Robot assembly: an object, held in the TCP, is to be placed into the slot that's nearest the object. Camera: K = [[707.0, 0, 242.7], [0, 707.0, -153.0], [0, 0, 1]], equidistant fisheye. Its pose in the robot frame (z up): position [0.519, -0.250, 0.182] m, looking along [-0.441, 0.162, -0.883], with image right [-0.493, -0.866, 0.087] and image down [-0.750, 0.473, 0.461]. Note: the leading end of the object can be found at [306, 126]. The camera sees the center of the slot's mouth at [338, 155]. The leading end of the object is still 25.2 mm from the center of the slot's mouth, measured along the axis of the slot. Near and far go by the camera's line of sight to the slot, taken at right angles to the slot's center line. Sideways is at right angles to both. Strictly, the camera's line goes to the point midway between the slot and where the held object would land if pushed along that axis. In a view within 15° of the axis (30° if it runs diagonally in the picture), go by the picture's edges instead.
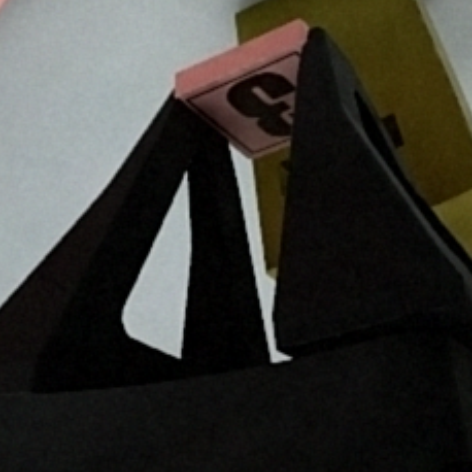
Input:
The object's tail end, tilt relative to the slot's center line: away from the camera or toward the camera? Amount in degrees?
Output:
3° toward
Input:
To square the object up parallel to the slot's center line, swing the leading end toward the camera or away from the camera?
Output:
toward
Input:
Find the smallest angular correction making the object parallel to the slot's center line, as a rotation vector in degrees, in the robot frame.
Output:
[0, 4, -2]
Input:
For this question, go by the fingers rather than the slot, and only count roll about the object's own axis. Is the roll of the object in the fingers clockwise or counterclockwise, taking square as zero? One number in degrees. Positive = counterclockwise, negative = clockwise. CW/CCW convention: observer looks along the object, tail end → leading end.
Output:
+1
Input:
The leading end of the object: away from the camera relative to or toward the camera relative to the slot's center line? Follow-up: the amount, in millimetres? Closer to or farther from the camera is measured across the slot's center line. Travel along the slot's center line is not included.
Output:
7.9 mm toward
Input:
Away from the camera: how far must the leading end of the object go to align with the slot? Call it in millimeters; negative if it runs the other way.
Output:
+7.9
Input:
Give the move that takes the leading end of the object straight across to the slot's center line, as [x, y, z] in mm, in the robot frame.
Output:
[0.0, 1.8, -7.8]
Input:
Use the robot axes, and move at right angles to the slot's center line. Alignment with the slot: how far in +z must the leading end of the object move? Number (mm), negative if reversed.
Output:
-7.8
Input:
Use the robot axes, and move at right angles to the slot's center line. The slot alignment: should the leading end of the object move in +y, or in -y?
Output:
+y
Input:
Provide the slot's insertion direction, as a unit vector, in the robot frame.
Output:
[-1.00, 0.00, 0.00]
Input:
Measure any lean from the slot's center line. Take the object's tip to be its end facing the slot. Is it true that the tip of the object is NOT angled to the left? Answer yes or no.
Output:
yes
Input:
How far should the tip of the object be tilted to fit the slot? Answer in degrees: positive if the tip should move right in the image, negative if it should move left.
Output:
-4°
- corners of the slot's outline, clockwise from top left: [276, 163], [394, 112], [404, 145], [281, 196]
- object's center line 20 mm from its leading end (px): [261, 84]
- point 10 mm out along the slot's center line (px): [321, 136]
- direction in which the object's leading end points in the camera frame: [0.52, 0.69, 0.50]
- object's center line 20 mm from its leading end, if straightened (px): [263, 77]
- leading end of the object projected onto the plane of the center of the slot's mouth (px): [350, 176]
